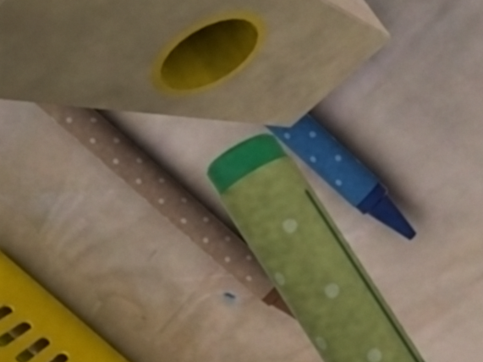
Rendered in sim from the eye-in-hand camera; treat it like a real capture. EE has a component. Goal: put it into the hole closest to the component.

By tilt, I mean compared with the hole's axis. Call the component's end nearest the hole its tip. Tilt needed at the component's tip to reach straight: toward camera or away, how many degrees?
Away, 6°
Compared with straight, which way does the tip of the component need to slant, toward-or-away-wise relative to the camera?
Away from the camera
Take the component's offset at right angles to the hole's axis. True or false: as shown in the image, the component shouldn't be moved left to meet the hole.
True
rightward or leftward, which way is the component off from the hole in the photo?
leftward
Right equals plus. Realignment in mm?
3.1 mm
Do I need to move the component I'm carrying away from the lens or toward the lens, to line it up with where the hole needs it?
I need to move it away from the lens.
